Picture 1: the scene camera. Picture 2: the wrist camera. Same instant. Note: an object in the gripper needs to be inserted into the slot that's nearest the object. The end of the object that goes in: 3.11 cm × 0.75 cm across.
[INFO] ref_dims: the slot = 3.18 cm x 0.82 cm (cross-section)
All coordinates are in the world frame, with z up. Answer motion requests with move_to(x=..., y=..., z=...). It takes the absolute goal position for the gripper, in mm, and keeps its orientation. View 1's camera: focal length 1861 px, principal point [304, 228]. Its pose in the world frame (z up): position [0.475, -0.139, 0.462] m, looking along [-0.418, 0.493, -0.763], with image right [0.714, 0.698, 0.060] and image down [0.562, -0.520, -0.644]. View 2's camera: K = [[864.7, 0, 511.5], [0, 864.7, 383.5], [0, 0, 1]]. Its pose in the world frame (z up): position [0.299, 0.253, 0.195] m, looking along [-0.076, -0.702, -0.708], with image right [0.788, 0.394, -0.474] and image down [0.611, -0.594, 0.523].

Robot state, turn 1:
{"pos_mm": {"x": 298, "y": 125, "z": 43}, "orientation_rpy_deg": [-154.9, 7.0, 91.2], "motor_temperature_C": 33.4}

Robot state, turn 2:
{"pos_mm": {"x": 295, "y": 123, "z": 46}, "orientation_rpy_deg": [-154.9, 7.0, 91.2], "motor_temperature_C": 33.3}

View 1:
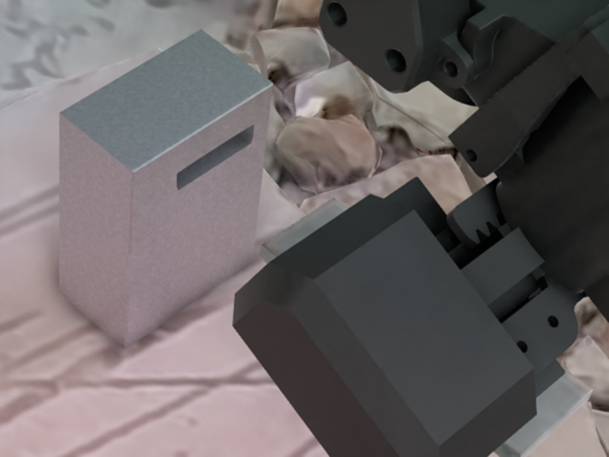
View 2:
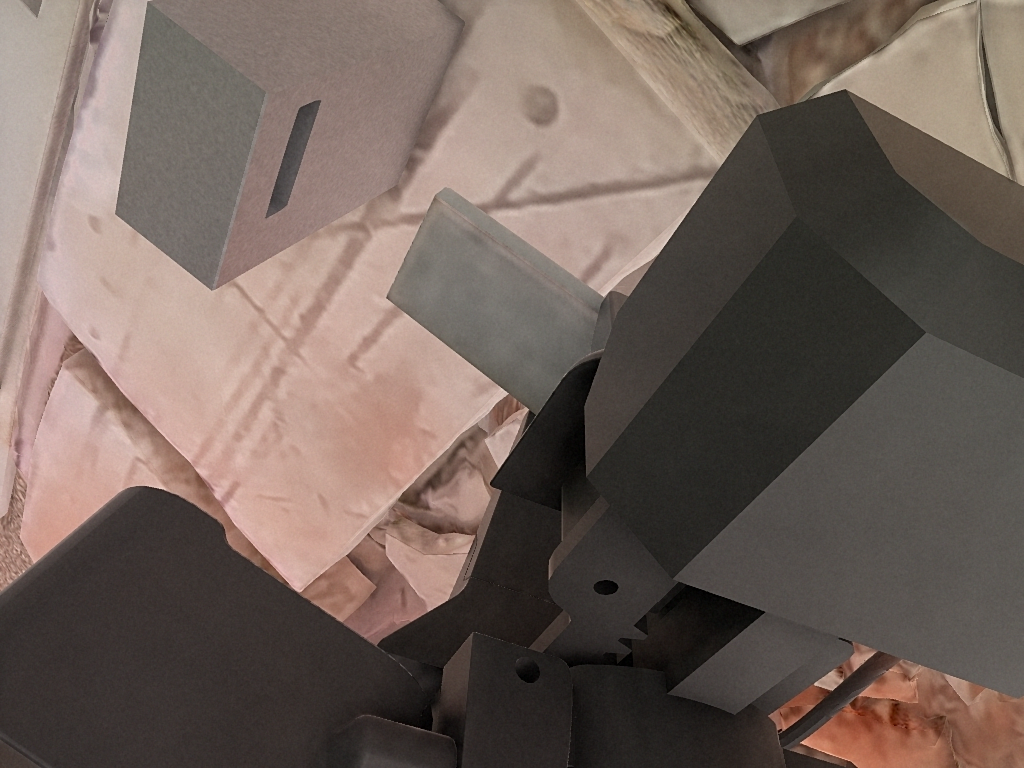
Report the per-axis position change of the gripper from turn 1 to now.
{"x": -3, "y": -2, "z": 3}

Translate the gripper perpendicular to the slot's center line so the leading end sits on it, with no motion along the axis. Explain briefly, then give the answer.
Now at {"x": 295, "y": 123, "z": 46}
Move by {"x": 0, "y": 0, "z": 3}
x: 295 + 0 = 295
y: 123 + 0 = 123
z: 46 + 3 = 49
=> move_to(x=295, y=123, z=49)
